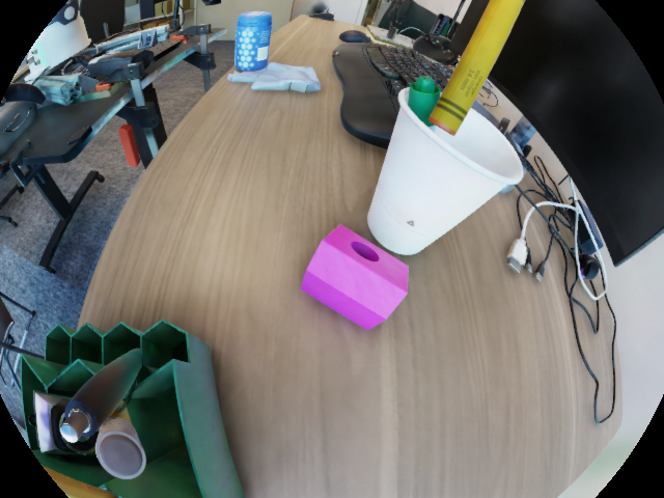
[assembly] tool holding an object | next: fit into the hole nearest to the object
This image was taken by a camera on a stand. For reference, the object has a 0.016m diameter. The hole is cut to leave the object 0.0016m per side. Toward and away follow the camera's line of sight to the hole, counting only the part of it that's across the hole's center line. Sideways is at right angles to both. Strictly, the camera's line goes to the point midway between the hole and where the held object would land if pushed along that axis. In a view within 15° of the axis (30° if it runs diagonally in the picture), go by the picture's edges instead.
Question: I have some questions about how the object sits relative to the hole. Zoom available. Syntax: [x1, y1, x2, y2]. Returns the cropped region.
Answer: [310, 10, 630, 330]
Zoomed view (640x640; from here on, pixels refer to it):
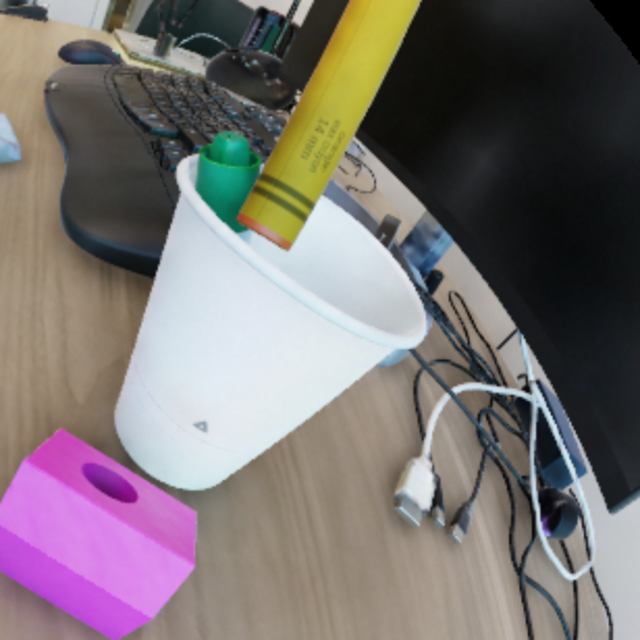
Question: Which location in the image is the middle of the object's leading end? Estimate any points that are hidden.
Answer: (261, 236)
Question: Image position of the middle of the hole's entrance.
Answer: (110, 482)
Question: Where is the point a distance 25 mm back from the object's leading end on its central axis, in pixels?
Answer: (306, 156)
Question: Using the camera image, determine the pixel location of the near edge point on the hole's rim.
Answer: (103, 493)
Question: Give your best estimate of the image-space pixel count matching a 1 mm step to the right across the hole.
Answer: 3.4
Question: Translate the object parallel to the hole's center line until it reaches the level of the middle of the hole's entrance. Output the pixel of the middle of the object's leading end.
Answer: (110, 487)
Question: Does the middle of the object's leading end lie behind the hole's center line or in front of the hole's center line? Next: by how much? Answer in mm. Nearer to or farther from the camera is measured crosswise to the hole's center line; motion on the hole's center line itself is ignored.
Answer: 3 mm in front
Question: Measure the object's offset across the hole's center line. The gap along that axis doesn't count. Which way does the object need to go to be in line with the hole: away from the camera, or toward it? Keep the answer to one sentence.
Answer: It needs to go away from the camera.
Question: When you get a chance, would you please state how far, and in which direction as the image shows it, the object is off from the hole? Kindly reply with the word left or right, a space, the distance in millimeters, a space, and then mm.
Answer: right 1 mm
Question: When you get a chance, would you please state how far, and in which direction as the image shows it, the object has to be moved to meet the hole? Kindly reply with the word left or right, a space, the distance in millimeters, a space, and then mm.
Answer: left 1 mm
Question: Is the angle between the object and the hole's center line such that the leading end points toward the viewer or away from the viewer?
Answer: Away
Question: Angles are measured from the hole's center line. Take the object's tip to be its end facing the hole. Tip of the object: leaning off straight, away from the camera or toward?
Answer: Away
